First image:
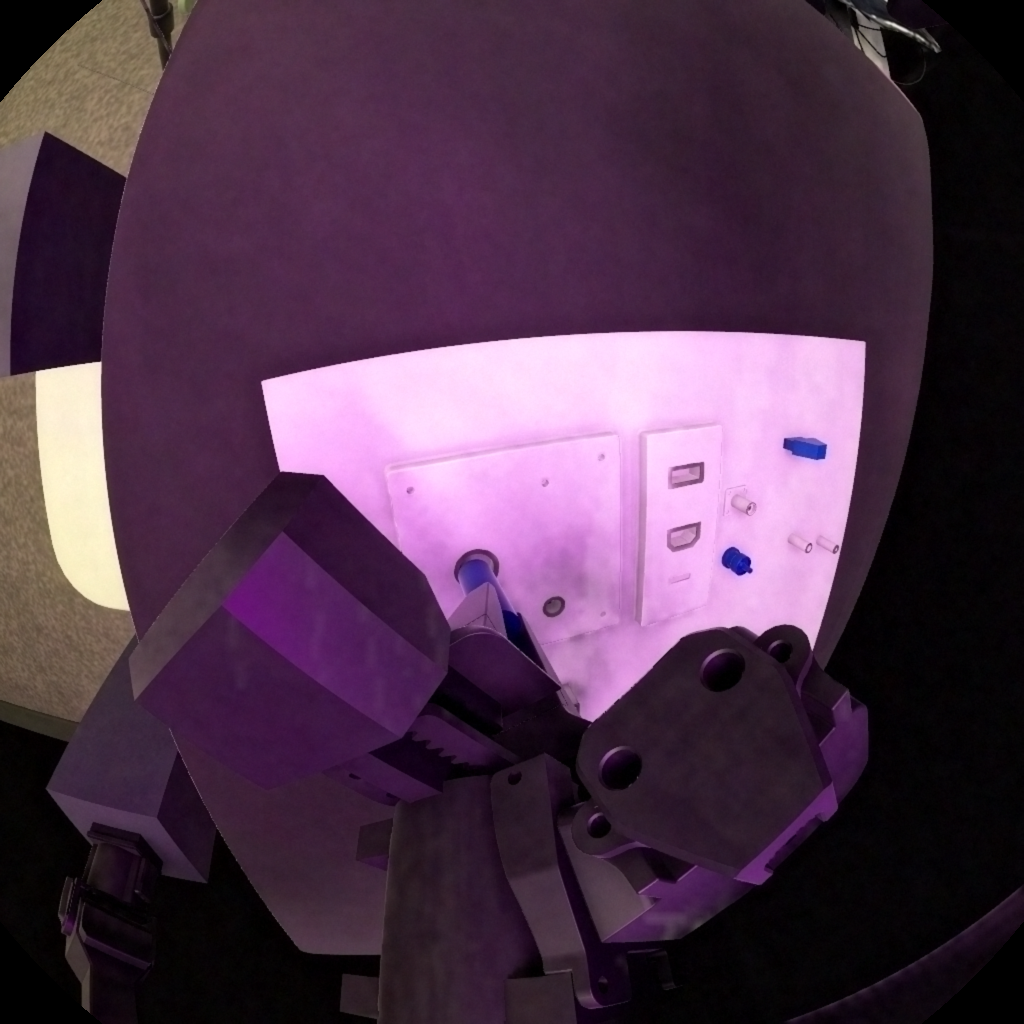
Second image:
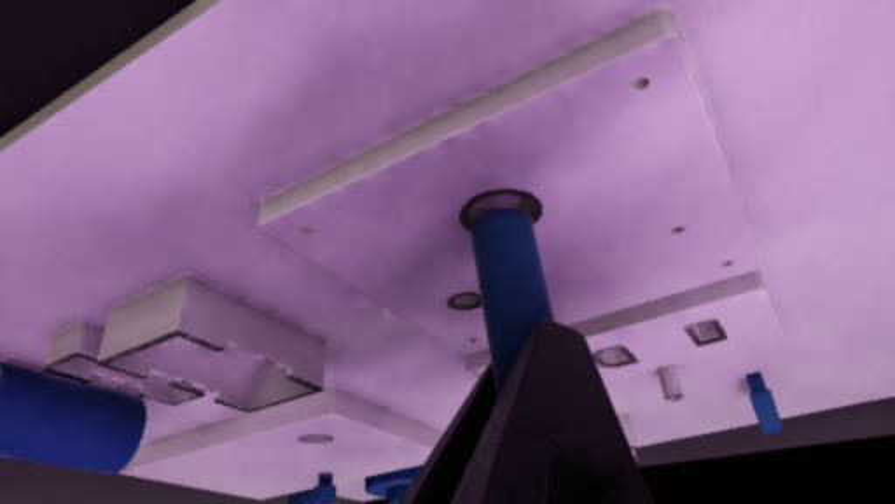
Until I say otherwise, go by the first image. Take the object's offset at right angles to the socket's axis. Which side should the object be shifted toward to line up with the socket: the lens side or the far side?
the far side
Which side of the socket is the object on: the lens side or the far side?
the lens side
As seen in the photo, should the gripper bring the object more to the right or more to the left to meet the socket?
It should bring it more to the right.
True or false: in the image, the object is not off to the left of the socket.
False
